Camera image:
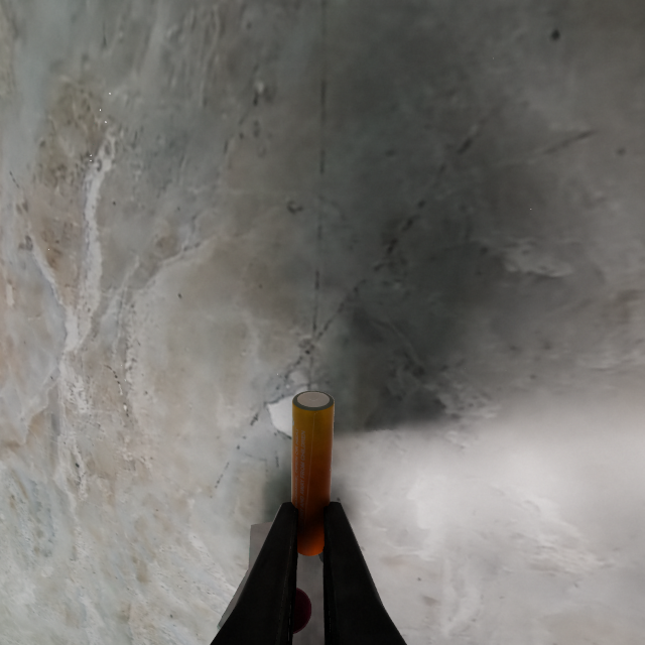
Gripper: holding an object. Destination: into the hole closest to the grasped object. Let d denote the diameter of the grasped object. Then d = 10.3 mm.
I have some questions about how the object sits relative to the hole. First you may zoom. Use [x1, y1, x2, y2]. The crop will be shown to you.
[180, 375, 450, 645]
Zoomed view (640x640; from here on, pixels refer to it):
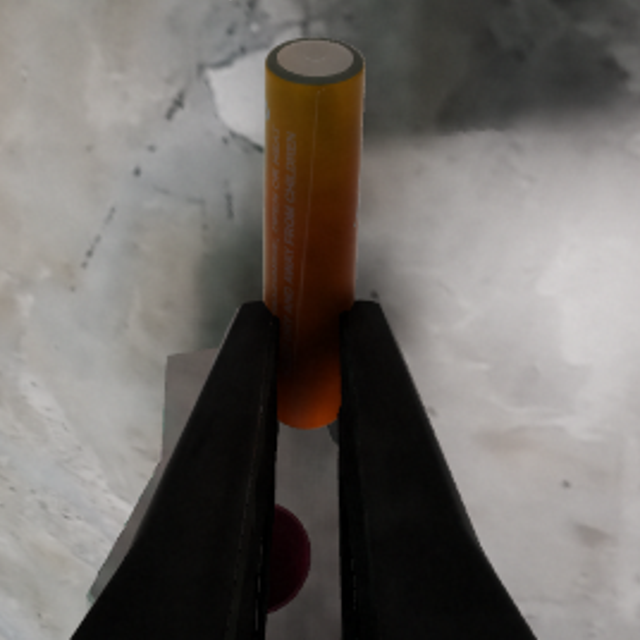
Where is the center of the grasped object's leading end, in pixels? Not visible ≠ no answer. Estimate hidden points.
[306, 400]
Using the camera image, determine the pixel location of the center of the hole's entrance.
[257, 555]
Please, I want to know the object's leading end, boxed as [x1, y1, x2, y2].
[263, 364, 349, 440]
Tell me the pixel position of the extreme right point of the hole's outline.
[307, 554]
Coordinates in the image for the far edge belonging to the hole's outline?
[260, 505]
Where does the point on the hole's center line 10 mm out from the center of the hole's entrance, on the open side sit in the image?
[258, 491]
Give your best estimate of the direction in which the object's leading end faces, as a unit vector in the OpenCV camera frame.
[-0.03, 0.96, 0.27]
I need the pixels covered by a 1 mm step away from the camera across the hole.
9.0
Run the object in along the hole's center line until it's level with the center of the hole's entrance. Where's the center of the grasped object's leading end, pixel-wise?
[302, 526]
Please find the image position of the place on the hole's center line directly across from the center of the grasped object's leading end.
[259, 426]
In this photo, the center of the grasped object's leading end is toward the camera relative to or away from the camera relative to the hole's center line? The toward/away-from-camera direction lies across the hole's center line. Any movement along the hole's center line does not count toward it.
away
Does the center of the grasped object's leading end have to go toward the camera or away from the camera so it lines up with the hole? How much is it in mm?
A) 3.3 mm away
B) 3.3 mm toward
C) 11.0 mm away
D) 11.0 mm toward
B
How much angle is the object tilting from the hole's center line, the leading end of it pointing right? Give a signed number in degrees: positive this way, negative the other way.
0
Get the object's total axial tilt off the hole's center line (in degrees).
1°
